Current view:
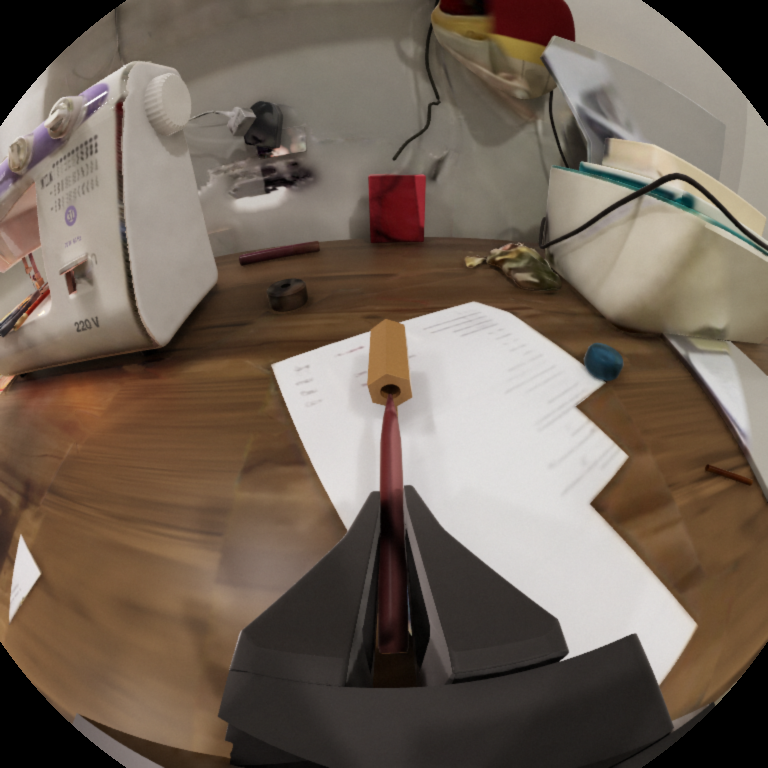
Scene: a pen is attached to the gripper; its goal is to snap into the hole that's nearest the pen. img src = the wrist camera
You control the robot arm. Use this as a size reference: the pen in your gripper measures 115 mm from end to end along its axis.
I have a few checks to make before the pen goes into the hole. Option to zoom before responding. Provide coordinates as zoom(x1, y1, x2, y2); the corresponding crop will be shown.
zoom(340, 350, 440, 450)
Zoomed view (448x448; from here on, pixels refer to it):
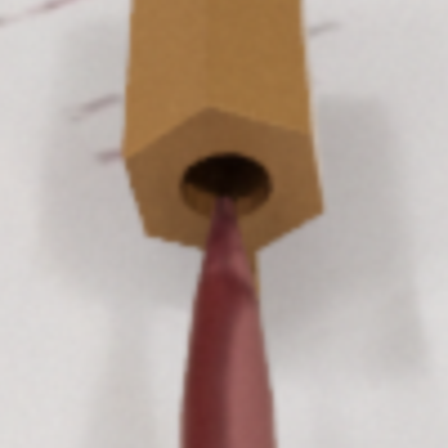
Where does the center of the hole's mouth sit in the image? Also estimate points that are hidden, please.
(225, 187)
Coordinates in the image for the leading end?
(223, 198)
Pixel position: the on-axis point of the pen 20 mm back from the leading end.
(226, 335)
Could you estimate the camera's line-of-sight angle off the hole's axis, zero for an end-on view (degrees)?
43
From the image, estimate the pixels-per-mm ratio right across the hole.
8.9
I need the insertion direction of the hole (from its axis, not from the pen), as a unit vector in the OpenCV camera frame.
[0.00, -0.67, 0.75]
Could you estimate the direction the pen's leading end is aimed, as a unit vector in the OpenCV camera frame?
[0.00, -0.67, 0.74]
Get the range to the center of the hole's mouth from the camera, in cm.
16.0 cm
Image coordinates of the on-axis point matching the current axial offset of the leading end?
(225, 200)
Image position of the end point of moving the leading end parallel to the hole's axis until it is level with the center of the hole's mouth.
(223, 185)
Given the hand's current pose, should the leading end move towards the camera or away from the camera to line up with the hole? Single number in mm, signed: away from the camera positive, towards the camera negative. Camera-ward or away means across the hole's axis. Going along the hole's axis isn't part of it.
0.3
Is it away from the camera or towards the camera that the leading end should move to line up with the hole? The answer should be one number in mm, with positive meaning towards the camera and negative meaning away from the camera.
-0.3
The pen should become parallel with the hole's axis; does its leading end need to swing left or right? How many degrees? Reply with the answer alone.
0°
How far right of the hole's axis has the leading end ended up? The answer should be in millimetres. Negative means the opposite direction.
-0.2
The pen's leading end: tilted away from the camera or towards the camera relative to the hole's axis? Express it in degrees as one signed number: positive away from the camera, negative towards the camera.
0
